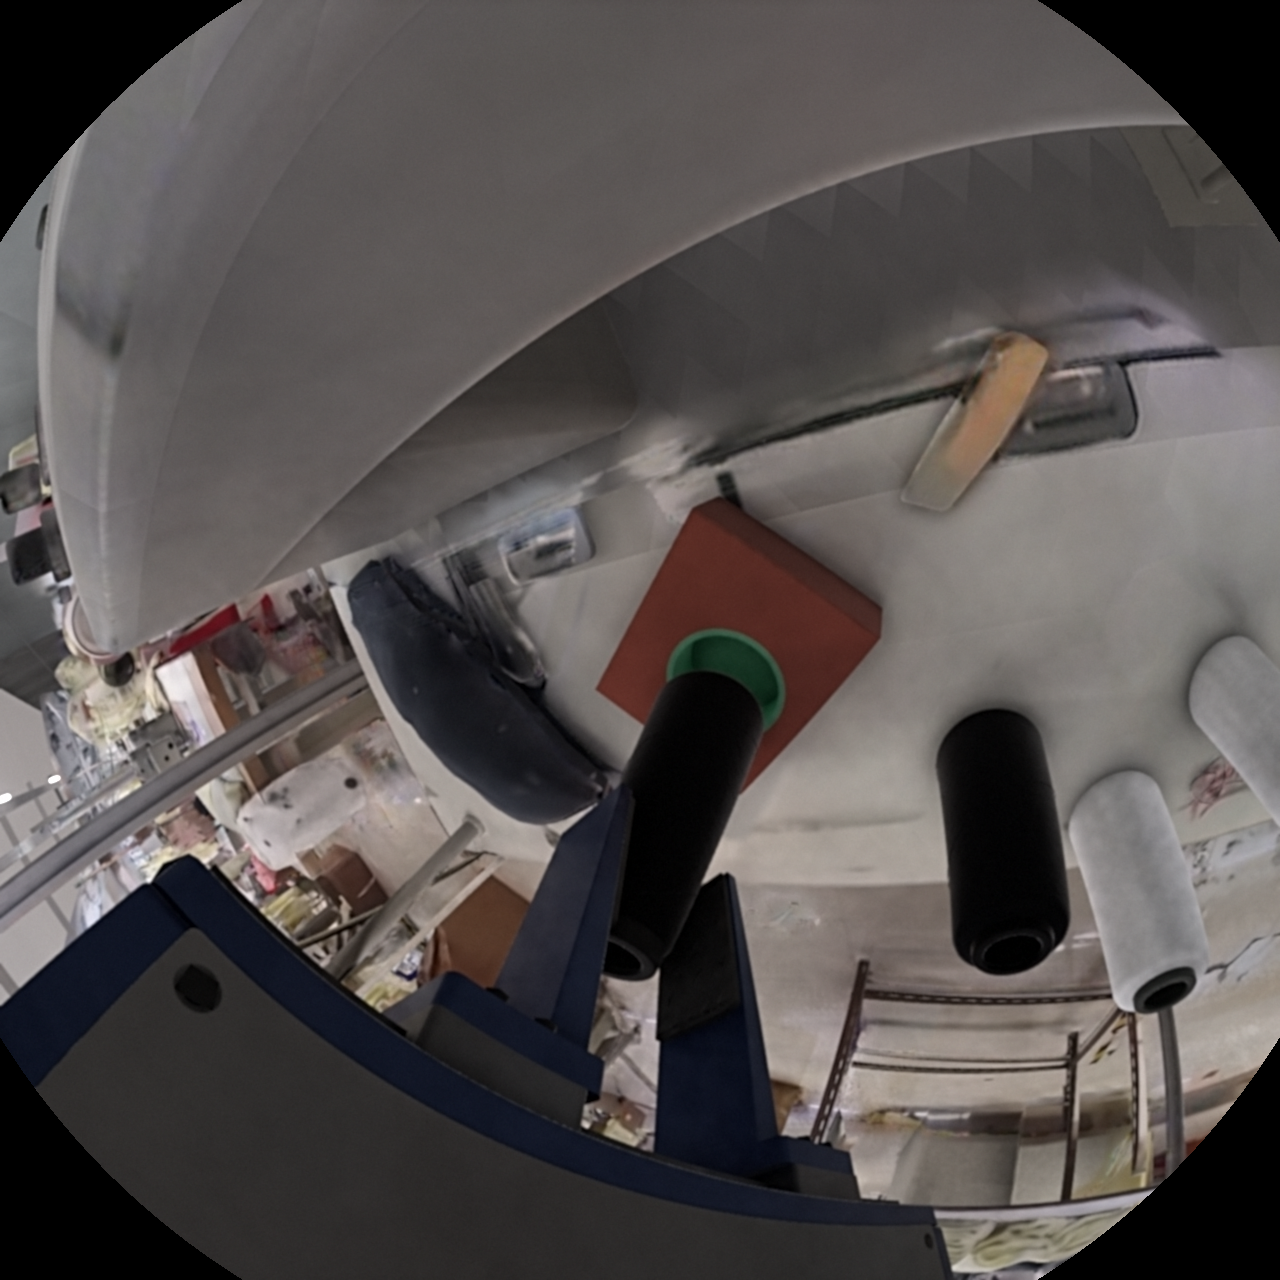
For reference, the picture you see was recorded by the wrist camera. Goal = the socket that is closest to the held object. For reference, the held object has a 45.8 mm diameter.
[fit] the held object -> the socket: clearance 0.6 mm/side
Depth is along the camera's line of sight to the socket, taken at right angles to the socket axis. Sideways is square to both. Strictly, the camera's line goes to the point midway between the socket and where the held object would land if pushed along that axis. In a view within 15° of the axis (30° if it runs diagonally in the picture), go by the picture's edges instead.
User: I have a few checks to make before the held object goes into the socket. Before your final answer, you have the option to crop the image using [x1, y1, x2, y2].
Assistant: [270, 560, 800, 1090]
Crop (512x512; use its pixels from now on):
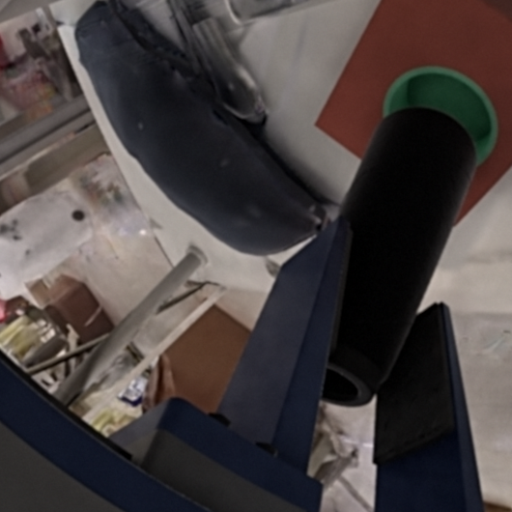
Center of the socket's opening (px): (438, 123)
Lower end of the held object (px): (425, 148)
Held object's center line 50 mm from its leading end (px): (392, 227)
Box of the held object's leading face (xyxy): [377, 104, 475, 188]
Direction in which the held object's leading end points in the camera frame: [0.34, -0.44, 0.83]
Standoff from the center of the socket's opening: 1.01 cm
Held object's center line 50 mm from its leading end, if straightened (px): (378, 219)

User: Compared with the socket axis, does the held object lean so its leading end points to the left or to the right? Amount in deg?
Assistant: Left, 7 degrees

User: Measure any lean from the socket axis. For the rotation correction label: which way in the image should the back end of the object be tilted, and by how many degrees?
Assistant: Left, 7°

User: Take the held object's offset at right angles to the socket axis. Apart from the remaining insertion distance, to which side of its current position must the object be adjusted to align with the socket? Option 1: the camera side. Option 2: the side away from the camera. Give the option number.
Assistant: 1

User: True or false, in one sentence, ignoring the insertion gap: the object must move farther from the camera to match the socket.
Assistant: False, it must not move farther from the camera.
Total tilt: 7 degrees
